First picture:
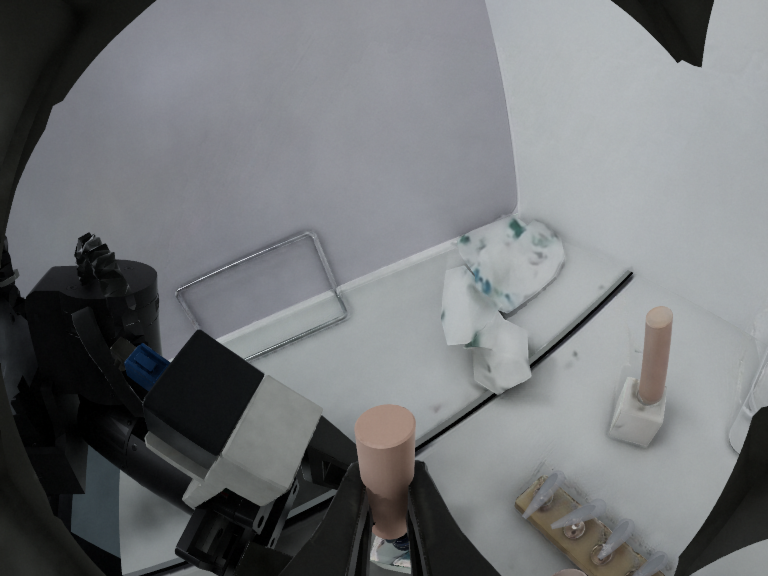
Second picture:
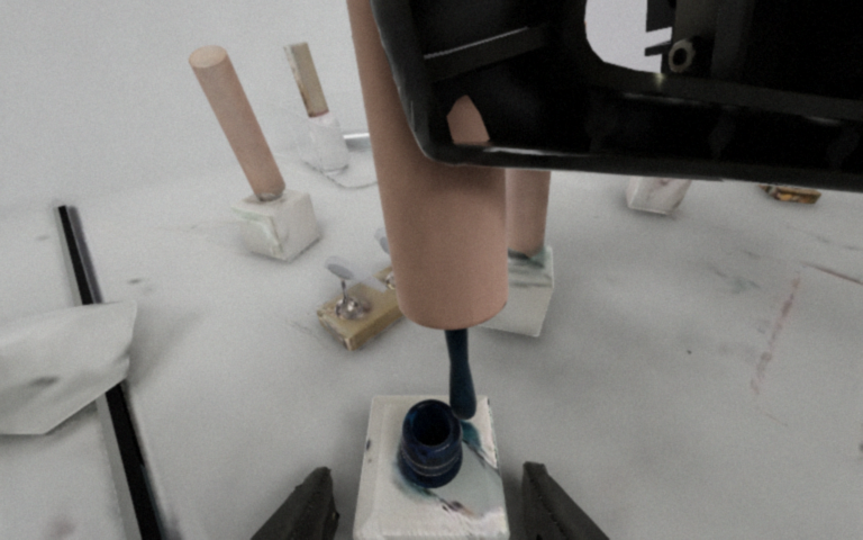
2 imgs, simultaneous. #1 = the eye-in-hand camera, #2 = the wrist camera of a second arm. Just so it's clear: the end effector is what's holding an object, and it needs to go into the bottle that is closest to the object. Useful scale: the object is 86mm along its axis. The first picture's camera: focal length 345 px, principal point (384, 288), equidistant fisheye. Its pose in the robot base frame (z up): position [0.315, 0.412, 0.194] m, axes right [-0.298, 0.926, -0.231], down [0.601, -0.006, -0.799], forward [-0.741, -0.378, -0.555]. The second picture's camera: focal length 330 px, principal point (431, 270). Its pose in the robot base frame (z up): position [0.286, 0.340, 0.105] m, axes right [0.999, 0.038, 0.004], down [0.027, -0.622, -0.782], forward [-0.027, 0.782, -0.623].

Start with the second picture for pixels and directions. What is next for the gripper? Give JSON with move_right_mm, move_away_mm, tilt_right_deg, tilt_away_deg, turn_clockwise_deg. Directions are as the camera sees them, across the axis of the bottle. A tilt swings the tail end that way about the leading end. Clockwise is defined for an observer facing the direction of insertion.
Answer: {"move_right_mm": -6.0, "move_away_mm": 0.7, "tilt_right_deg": 8, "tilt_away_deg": -9, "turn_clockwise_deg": 0}
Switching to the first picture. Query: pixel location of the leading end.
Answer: (390, 539)
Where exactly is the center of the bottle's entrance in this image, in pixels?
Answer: (400, 531)
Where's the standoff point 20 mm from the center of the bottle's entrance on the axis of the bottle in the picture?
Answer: (390, 519)
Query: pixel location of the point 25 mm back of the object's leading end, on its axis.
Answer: (389, 520)
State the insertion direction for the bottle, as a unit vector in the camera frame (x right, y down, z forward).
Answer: [0.23, 0.80, 0.55]
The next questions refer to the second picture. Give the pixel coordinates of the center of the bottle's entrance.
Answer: (431, 424)
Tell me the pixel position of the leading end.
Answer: (464, 413)
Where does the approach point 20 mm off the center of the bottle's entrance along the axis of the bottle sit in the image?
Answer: (431, 360)
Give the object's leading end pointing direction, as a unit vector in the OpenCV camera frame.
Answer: [0.11, 0.87, 0.47]
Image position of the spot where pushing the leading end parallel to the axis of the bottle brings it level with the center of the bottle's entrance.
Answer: (462, 430)
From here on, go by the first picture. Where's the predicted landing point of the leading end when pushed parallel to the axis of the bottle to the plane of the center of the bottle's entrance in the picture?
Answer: (394, 542)
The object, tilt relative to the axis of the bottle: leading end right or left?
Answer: left
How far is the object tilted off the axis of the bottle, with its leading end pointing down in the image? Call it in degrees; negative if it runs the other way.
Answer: +4
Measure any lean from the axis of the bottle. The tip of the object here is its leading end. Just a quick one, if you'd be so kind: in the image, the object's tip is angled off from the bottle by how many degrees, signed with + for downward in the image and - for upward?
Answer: +4°
